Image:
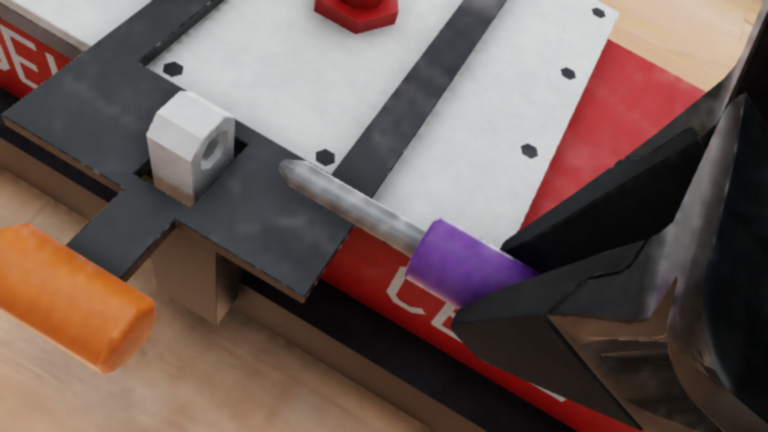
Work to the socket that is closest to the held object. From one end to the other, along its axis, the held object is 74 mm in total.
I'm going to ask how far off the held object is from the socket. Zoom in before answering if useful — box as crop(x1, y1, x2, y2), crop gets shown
crop(120, 0, 430, 310)
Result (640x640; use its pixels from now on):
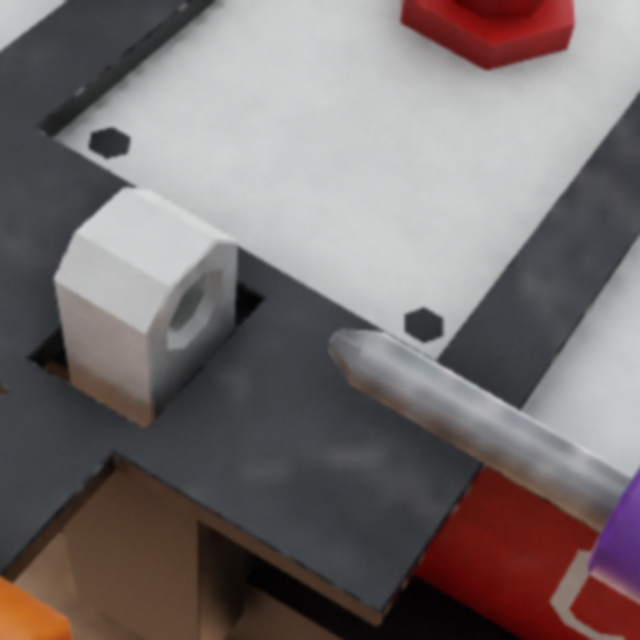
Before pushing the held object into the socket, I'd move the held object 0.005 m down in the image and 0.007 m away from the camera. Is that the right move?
Not yet. Tilt the held object's rear end 3° away from the camera, pivoting on its leading end. Then make that move, and slide it straight in.
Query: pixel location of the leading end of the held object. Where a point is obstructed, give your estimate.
(334, 339)
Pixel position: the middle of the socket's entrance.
(195, 309)
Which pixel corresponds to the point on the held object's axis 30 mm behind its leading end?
(583, 484)
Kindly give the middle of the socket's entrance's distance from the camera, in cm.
14.3 cm
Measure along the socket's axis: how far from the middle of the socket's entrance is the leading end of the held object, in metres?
0.017 m
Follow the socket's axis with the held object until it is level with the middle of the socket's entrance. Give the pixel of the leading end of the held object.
(198, 259)
